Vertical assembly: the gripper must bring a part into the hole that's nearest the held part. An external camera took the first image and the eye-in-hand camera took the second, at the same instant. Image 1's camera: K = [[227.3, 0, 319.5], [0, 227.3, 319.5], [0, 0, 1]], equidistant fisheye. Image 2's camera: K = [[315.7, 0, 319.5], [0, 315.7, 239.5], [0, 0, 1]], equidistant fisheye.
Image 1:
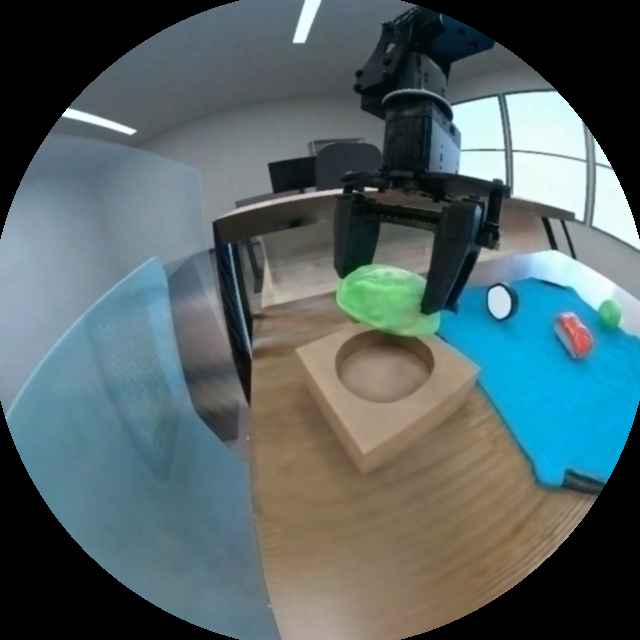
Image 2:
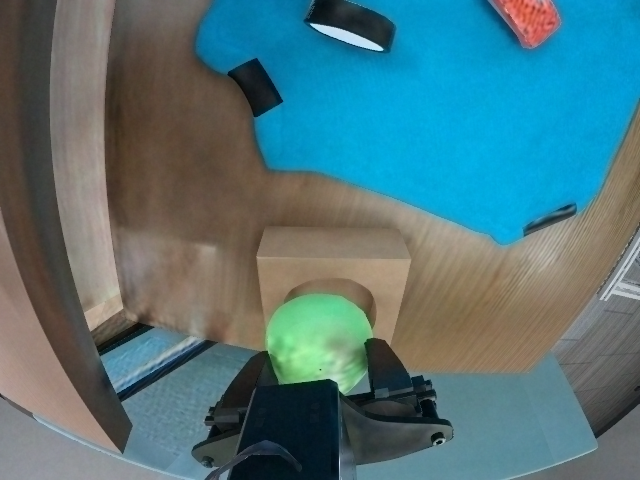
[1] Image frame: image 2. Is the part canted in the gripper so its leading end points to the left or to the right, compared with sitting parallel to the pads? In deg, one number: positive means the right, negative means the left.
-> -1
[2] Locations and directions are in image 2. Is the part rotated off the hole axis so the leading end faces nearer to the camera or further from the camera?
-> further
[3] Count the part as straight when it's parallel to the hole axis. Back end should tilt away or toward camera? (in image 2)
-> away
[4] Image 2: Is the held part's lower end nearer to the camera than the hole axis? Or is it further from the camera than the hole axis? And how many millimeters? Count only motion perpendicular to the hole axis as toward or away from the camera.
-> nearer, 5.7 mm
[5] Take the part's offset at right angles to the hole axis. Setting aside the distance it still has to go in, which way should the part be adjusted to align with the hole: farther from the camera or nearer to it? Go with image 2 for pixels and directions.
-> Farther
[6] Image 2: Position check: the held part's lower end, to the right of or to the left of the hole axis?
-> left
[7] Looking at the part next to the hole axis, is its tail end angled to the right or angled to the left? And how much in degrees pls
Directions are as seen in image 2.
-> left, 1°
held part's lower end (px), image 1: (386, 314)
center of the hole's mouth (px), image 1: (384, 359)
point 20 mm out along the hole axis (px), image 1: (385, 334)
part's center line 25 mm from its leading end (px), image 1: (398, 272)
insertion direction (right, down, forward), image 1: [0.14, 0.82, 0.55]
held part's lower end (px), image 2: (320, 344)
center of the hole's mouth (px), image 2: (330, 316)
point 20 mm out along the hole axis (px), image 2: (330, 339)
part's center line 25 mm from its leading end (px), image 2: (319, 367)
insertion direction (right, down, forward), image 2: [0.00, -0.53, 0.85]
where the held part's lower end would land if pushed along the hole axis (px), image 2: (320, 310)
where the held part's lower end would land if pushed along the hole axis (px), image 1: (385, 350)
